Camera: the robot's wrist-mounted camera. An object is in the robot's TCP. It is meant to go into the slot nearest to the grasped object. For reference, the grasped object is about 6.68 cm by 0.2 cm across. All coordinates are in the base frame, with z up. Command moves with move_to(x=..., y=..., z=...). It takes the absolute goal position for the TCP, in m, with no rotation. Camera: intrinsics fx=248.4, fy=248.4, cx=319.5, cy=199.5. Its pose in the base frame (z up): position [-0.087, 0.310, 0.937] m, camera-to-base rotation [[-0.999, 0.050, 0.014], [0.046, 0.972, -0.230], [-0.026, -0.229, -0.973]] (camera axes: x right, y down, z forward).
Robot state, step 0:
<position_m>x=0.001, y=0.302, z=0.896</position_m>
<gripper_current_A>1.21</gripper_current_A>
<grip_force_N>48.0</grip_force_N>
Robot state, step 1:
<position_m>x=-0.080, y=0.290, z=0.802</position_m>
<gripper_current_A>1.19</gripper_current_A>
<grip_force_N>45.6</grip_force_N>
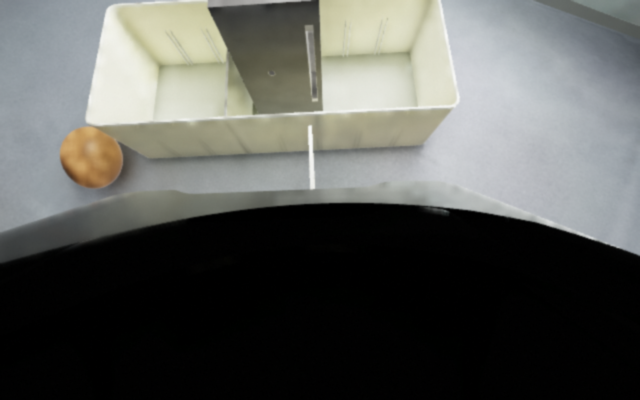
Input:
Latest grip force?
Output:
45.6 N
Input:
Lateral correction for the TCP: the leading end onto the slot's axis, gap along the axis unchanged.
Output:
move_to(x=-0.083, y=0.290, z=0.802)
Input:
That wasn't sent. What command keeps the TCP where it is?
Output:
move_to(x=-0.080, y=0.290, z=0.802)
